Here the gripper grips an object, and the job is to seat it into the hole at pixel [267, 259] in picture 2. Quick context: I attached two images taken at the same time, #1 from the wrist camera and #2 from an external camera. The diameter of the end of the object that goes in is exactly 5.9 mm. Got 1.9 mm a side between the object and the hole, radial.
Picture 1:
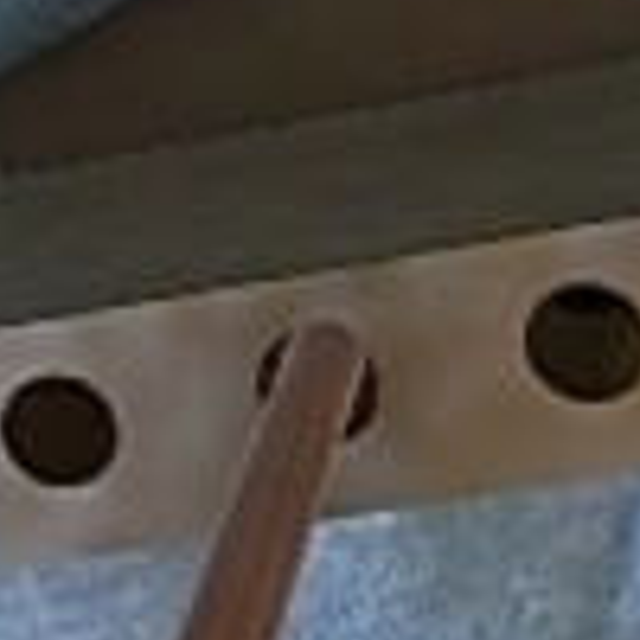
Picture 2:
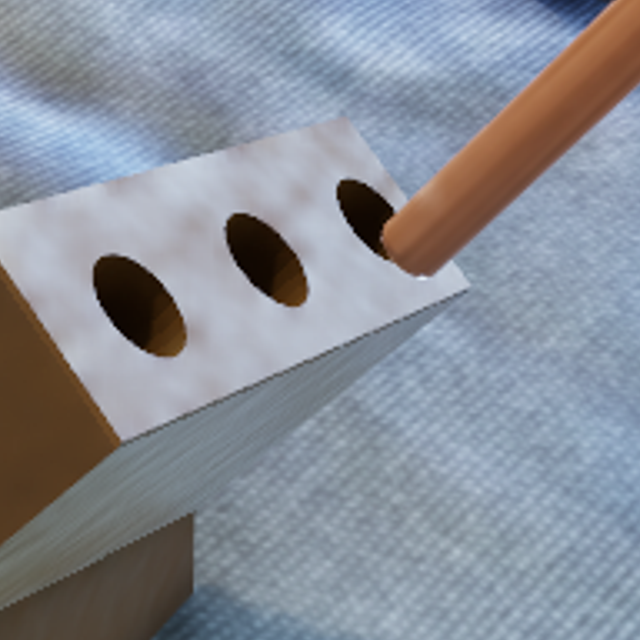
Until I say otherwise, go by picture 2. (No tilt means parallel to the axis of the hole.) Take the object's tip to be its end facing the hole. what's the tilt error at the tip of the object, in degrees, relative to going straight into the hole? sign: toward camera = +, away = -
+7.8°
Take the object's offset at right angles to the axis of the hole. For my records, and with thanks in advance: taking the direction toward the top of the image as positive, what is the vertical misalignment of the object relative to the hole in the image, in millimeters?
-7 mm
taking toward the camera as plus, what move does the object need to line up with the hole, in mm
-5 mm
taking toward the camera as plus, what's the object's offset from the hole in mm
+5 mm
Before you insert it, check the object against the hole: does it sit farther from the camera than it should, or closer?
Closer
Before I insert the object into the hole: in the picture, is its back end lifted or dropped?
Lifted
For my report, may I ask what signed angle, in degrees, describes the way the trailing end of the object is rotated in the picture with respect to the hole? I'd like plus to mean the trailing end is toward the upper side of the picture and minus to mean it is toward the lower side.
+3.8°
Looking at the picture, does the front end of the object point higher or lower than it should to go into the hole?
lower
